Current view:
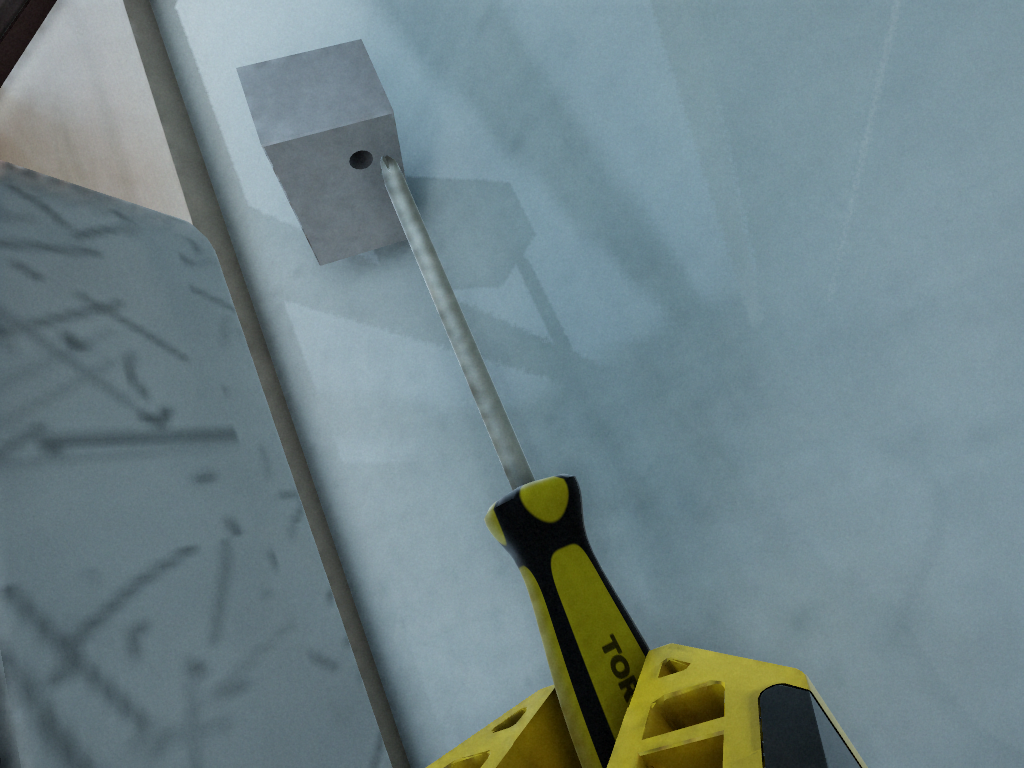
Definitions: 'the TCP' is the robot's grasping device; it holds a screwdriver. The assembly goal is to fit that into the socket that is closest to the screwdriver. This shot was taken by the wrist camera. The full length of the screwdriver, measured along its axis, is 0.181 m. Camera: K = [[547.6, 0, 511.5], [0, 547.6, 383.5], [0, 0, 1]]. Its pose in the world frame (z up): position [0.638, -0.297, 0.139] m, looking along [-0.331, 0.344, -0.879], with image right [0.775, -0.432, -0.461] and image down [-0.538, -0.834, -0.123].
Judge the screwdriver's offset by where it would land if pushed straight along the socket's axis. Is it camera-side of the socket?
Yes.
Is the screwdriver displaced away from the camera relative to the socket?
No
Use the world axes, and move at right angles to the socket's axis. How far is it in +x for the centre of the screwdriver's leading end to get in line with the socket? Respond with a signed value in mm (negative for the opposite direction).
-6.8
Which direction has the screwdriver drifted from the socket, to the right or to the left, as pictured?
It has drifted to the right.
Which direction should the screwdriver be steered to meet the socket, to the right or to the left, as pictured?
It should be steered to the left.
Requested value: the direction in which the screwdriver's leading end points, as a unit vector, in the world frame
[0.07, 1.00, 0.01]
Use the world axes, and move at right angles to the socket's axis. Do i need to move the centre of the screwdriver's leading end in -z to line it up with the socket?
yes
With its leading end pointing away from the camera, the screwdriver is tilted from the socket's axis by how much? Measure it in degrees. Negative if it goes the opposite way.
-1
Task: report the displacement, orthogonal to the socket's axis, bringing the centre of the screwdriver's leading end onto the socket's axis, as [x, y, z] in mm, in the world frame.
[-6.8, 0.4, -0.7]
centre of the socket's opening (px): (361, 160)
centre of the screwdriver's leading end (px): (384, 157)
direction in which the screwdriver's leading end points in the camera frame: [-0.39, -0.87, 0.31]
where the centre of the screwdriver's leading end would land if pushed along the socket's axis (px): (377, 142)
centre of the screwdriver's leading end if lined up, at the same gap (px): (367, 175)
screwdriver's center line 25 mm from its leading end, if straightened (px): (416, 233)
